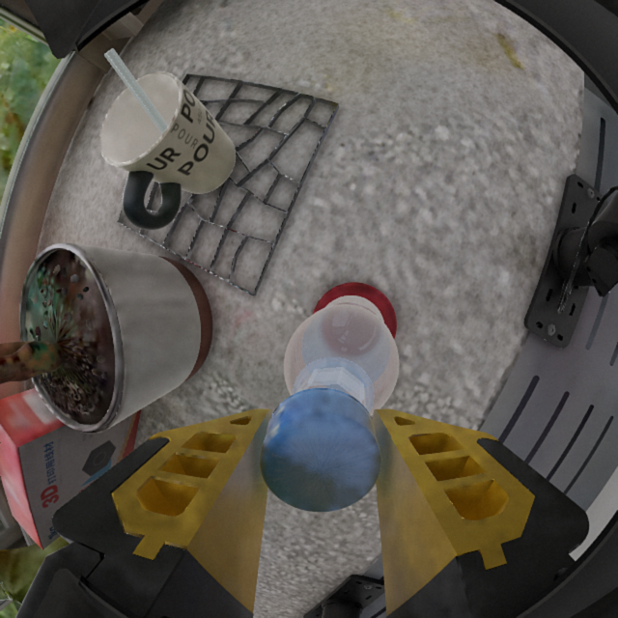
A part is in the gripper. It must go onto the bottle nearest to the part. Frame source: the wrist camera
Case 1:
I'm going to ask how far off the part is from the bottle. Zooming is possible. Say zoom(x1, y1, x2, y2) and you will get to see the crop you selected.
zoom(220, 330, 410, 520)
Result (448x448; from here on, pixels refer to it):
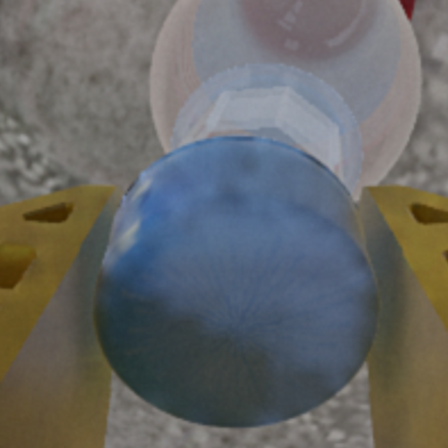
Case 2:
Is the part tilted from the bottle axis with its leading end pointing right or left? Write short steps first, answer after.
Leading end at (237, 248)
10 mm back along its center line: (236, 287)
If it were straight, that would be at (225, 288)
The difference has a component of 11.0 px right
At about 8.62 px/mm, that's 11.0 / 8.62 = 1.3 mm
Its rear end leans asin(1.3 / 10) = 7° that way, so its leading end points left
=> left
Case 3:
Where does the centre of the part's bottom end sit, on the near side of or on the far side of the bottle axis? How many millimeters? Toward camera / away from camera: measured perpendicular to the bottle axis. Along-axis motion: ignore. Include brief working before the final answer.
Leading end at (237, 248), bottle at (252, 203)
Gap along the axis ≈ 10.4 mm
Pushed straight on, it lands at (247, 214)
Its miss has a component of 12.2 px to the far side
Scale that way ≈ 6.25 px/mm
Offset = 12.2 / 6.25 = 2.0 mm
=> far side, 2.0 mm
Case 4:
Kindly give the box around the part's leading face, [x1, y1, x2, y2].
[112, 132, 362, 348]
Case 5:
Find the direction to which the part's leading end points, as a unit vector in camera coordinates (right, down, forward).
[0.04, -0.07, 1.00]
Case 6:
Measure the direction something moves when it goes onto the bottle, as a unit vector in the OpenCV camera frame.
[0.18, -0.08, 0.98]
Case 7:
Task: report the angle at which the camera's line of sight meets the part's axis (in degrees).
28 degrees
